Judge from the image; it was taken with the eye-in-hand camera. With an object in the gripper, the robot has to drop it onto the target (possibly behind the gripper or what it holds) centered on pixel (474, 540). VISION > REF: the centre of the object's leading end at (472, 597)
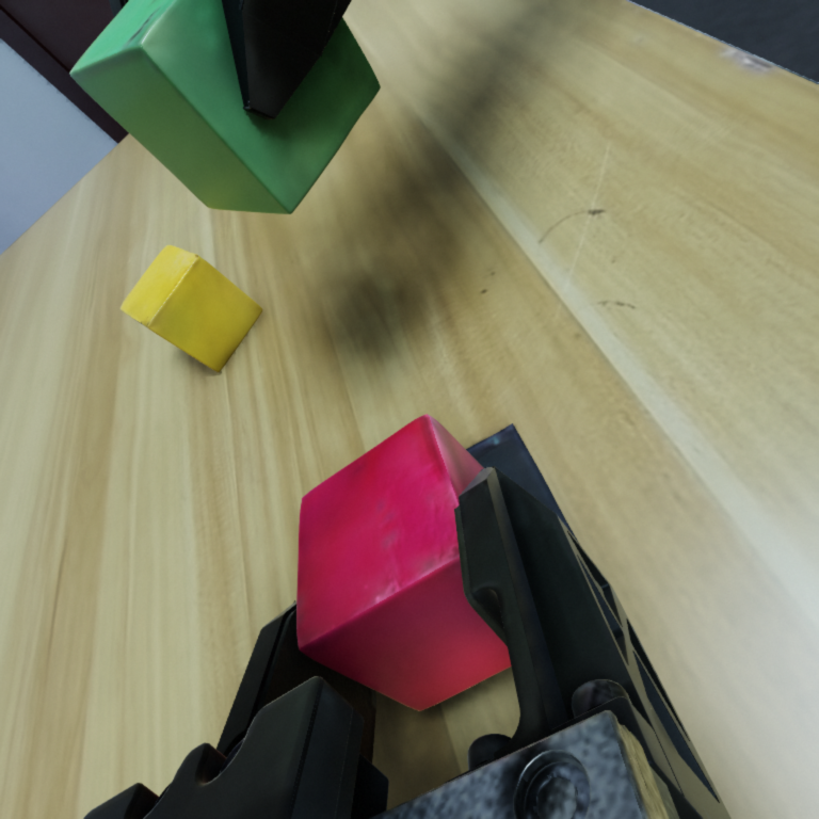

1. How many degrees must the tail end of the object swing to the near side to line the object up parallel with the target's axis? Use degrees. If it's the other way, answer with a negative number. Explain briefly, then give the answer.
If it were straight, the object would be seen about 26° from end-on
It's seen about 39° from end-on
Its tail end leans 39 - 26 = 13° to the far side, so its leading end points to the near side
So: 13
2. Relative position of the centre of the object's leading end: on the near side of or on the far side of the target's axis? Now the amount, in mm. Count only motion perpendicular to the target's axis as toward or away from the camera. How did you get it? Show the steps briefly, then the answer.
Leading end at (472, 597), target at (474, 540)
Gap along the axis ≈ 8.2 mm
Pushed straight on, it lands at (485, 603)
Its miss has a component of 37.3 px to the near side
Scale that way ≈ 3.52 px/mm
Offset = 37.3 / 3.52 = 10.6 mm
So: Near side, 10.6 mm
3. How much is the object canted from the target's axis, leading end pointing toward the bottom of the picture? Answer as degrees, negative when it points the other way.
8
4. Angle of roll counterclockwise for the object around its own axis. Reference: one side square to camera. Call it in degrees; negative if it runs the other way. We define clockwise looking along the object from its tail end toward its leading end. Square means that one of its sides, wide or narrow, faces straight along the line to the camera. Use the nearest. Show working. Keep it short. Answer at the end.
Across its leading end, its midline runs from (407, 633) to (542, 559)
Square to the camera, that would run from (423, 668) to (518, 531)
So it's rolled about 31° clockwise
So: -31
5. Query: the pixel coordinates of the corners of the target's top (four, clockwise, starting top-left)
(376, 500), (511, 418), (609, 595), (430, 682)
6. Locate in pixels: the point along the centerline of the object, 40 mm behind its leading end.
(369, 516)
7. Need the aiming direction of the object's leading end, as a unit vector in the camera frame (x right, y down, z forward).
[0.58, 0.60, 0.54]
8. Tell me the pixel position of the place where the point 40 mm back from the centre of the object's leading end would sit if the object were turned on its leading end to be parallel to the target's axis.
(383, 559)
